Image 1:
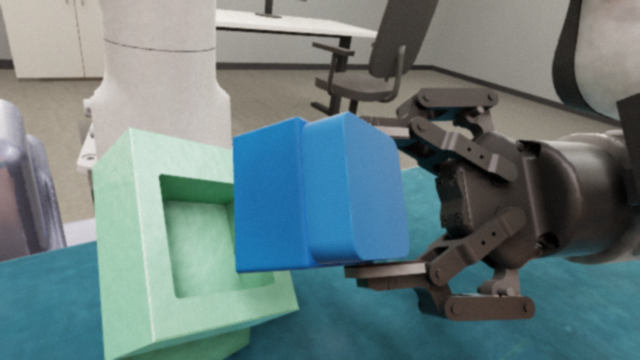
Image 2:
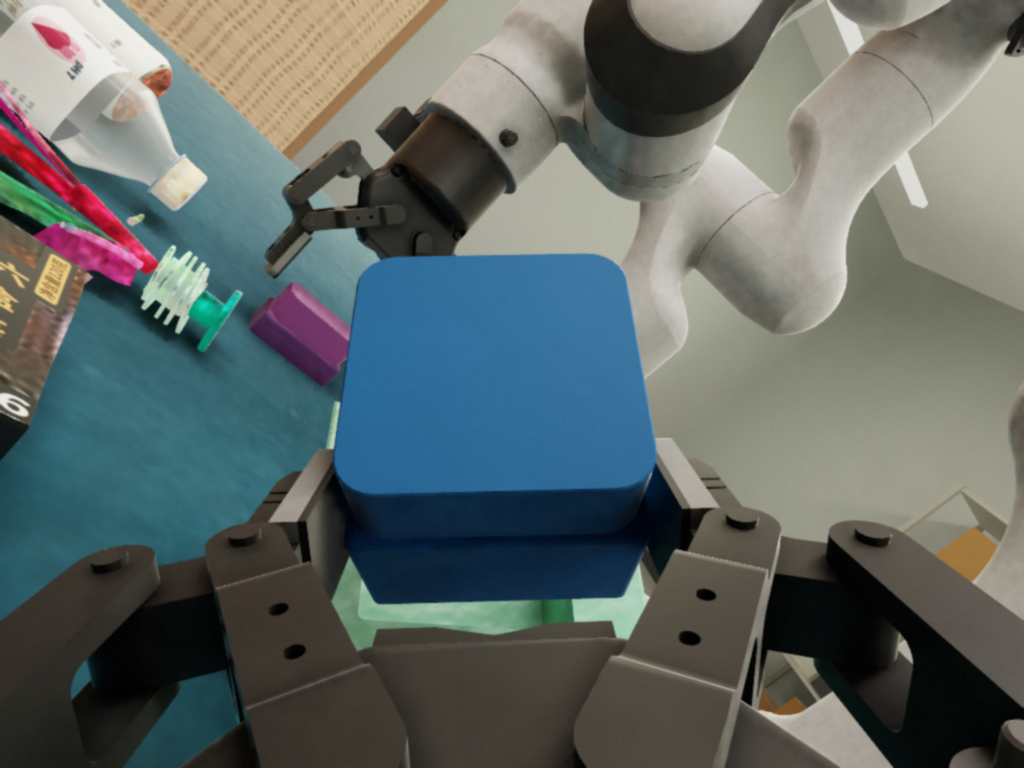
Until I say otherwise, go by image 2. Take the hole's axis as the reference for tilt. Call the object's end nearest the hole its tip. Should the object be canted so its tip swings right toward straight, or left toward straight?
Left
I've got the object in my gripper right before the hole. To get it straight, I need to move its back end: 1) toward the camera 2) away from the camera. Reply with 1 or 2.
2
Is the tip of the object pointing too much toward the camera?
No
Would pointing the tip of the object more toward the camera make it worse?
No
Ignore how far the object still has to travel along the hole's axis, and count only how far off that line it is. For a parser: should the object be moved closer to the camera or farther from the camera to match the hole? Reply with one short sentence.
It should be moved farther from the camera.
